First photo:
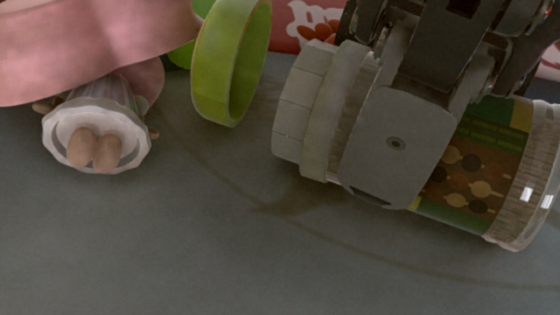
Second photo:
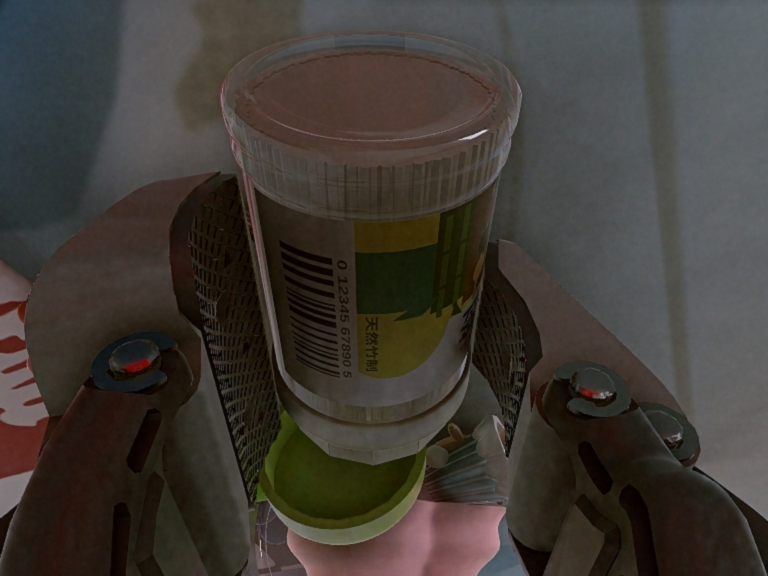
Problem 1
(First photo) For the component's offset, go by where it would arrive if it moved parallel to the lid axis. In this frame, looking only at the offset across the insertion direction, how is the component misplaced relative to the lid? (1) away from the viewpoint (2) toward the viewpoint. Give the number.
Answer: 2
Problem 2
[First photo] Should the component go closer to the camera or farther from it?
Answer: Farther
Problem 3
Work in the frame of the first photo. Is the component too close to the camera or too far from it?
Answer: Too close
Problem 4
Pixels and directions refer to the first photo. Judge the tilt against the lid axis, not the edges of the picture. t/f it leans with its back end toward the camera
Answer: true
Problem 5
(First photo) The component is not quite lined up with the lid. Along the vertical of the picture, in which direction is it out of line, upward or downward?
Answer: Downward
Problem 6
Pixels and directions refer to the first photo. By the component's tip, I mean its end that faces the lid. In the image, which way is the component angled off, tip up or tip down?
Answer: Tip up
